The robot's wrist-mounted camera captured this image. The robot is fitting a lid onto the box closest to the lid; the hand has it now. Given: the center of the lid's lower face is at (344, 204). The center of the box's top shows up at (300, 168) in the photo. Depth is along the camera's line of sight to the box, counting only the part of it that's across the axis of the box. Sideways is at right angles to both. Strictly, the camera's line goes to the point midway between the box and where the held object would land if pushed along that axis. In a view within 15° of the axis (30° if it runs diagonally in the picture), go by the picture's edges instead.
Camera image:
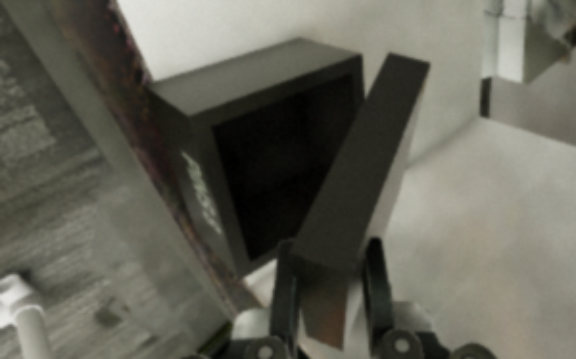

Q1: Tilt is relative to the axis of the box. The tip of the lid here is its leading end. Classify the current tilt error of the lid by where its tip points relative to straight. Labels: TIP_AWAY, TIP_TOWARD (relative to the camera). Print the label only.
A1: TIP_TOWARD

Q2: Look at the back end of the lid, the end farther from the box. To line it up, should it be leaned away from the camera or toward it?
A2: Toward it

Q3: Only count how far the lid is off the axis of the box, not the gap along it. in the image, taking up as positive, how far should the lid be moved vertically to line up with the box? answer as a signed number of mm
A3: +3.3 mm

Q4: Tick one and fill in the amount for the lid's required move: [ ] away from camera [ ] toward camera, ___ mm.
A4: Away from camera, 6.4 mm

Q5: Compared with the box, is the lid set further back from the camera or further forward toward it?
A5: Further forward

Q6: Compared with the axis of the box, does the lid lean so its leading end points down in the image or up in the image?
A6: Down

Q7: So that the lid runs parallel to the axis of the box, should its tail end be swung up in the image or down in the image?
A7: Down

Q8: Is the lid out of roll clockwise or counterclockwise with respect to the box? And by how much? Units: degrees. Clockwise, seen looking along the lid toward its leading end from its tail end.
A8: Counterclockwise, 15°
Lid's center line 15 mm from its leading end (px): (375, 215)
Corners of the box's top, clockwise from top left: (186, 115), (362, 52), (371, 200), (239, 281)
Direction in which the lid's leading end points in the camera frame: [-0.93, -0.30, 0.20]
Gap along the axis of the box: 44.8 mm
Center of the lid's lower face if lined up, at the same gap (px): (355, 203)
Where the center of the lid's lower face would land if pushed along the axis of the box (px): (289, 168)
